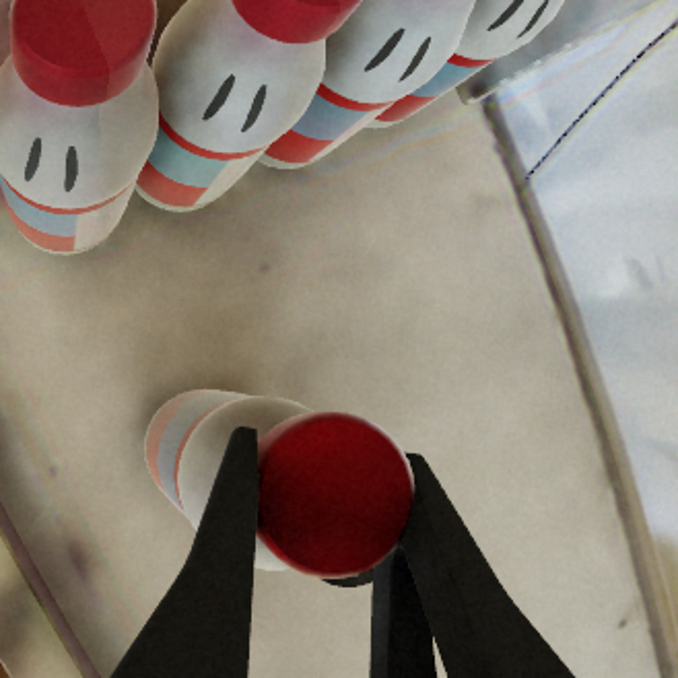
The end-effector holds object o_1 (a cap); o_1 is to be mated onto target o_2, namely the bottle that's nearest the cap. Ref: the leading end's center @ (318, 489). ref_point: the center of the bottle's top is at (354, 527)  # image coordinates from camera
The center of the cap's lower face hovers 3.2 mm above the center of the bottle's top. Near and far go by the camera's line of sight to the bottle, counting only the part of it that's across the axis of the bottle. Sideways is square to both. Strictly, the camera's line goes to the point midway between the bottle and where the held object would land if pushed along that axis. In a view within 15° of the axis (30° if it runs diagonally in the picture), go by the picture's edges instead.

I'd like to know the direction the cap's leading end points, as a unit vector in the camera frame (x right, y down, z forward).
[-0.17, 0.01, 0.99]

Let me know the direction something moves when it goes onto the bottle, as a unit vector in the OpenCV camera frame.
[-0.32, -0.06, 0.94]

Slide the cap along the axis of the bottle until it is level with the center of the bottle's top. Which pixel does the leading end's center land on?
(312, 486)

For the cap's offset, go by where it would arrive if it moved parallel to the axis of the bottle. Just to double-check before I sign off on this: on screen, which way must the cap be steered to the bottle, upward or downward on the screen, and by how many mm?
Downward, 3.1 mm

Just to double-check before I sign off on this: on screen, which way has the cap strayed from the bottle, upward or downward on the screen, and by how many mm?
Upward, 3.1 mm

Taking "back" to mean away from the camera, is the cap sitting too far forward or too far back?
too far forward

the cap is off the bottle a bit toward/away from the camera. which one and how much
toward, 10.2 mm

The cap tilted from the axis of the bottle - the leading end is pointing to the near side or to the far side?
Far side

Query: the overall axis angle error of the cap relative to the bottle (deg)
10°
